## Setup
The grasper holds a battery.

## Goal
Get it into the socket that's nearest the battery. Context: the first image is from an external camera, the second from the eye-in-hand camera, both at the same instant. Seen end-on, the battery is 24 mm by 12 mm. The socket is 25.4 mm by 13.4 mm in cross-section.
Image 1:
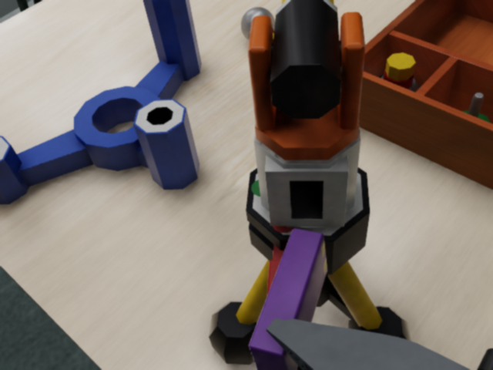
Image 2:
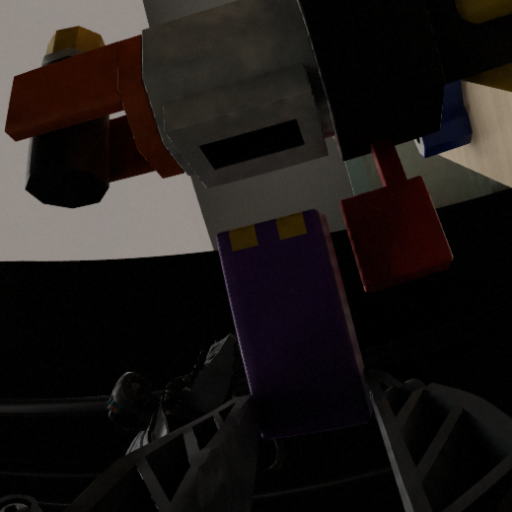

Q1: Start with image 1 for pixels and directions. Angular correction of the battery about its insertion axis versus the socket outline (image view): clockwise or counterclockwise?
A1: clockwise

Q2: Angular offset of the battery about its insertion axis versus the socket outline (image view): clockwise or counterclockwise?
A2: counterclockwise

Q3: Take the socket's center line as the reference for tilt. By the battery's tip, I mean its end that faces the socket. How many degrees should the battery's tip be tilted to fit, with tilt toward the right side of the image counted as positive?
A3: -15.4°

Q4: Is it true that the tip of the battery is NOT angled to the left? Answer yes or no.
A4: yes

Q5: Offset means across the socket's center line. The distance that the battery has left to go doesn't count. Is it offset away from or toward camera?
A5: Away

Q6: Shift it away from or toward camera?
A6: Toward

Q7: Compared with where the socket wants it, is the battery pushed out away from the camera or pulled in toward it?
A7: Pushed out

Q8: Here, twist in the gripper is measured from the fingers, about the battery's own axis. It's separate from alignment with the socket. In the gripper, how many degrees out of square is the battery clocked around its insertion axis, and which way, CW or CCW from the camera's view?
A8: 5.3° CCW

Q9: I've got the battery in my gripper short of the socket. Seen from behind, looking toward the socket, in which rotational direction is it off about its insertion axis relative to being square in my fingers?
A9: Counter-clockwise

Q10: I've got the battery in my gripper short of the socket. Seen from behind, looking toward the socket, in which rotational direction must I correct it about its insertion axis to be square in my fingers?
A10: Clockwise

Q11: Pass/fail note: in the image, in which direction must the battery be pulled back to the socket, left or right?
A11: Left

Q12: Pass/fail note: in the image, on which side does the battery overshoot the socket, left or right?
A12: Right
